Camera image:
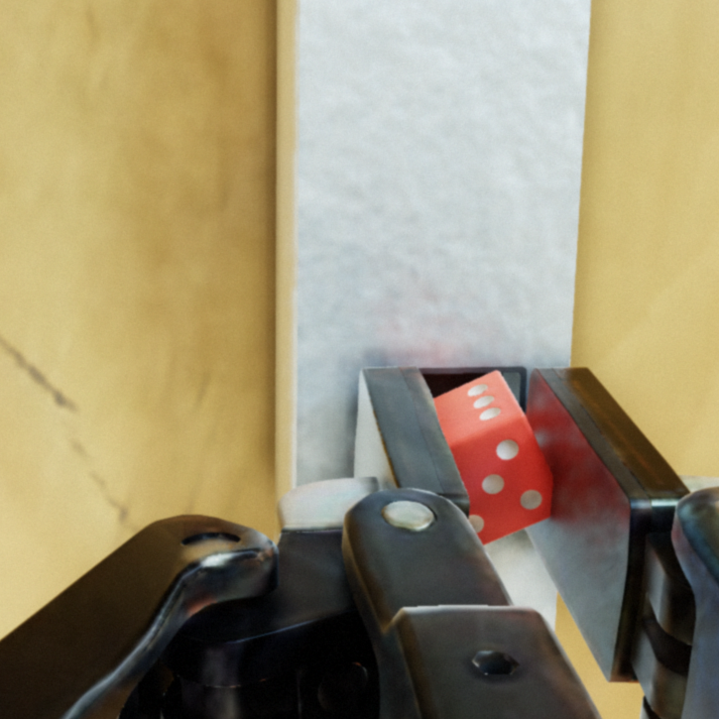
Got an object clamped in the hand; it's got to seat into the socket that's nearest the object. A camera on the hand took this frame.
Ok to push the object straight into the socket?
Not yet. Tilt the object's rear end 9 deg toward the top of the picture, pivoting on its leading end. Roll it 27 deg clockwise, as seen from its rear end. Then guide it straight in.
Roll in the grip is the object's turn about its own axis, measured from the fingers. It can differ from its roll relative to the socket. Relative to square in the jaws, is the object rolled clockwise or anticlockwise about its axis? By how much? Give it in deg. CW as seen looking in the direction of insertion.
26 deg anticlockwise
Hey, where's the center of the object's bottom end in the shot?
(467, 437)
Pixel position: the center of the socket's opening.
(458, 430)
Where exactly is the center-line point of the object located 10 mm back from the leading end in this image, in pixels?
(483, 471)
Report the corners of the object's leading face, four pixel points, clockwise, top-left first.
(393, 415), (497, 367), (540, 459), (437, 504)
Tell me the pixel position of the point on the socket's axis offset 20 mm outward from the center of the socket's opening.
(498, 477)
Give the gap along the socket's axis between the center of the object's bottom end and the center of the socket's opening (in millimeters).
3
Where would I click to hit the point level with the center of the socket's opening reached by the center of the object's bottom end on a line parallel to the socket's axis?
(461, 430)
